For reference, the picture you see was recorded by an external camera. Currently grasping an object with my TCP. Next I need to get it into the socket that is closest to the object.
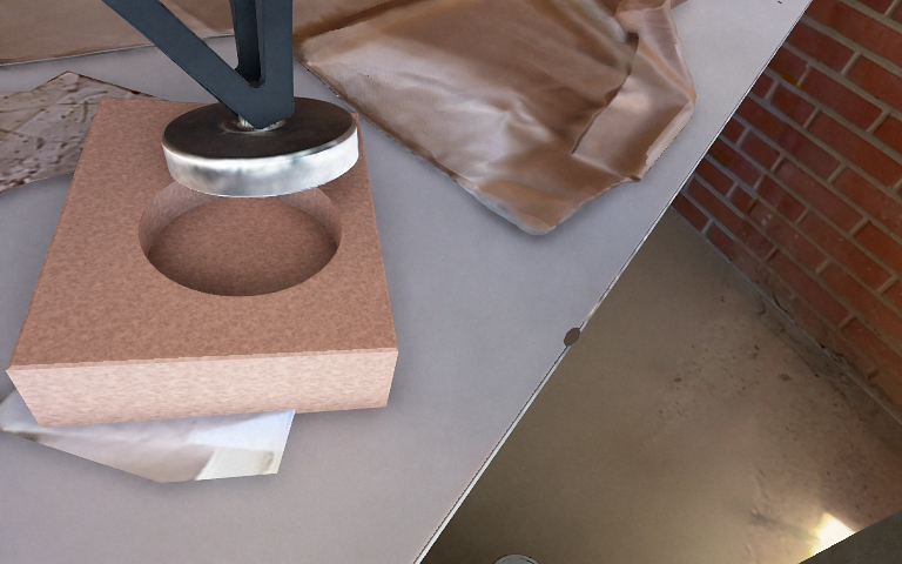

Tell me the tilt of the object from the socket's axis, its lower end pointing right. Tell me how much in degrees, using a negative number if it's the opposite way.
6
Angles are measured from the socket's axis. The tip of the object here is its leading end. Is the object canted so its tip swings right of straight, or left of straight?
Right
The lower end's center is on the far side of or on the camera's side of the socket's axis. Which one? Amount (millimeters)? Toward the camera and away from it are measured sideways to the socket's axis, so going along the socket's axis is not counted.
Far side, 23.7 mm
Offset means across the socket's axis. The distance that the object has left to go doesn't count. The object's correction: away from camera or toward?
Toward the camera.
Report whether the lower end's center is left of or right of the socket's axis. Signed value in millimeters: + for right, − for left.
9.3
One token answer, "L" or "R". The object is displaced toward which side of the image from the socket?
R
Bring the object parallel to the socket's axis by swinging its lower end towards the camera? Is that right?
No
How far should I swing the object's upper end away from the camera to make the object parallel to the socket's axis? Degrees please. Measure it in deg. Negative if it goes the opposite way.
-15
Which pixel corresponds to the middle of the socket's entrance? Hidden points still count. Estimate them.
x=245, y=224
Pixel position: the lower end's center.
x=267, y=159
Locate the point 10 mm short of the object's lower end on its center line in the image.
x=263, y=133
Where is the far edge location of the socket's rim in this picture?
x=243, y=165
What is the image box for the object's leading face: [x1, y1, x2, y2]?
[169, 127, 358, 199]
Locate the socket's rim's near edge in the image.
x=247, y=296
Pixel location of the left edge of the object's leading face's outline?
x=170, y=168
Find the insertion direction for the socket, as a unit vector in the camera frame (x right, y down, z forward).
[-0.19, 0.67, 0.72]
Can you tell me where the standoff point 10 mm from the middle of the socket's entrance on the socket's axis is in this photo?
x=243, y=203
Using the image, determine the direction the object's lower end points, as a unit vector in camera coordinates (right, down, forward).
[-0.02, 0.83, 0.56]
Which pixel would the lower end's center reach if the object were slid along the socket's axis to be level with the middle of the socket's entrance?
x=268, y=183
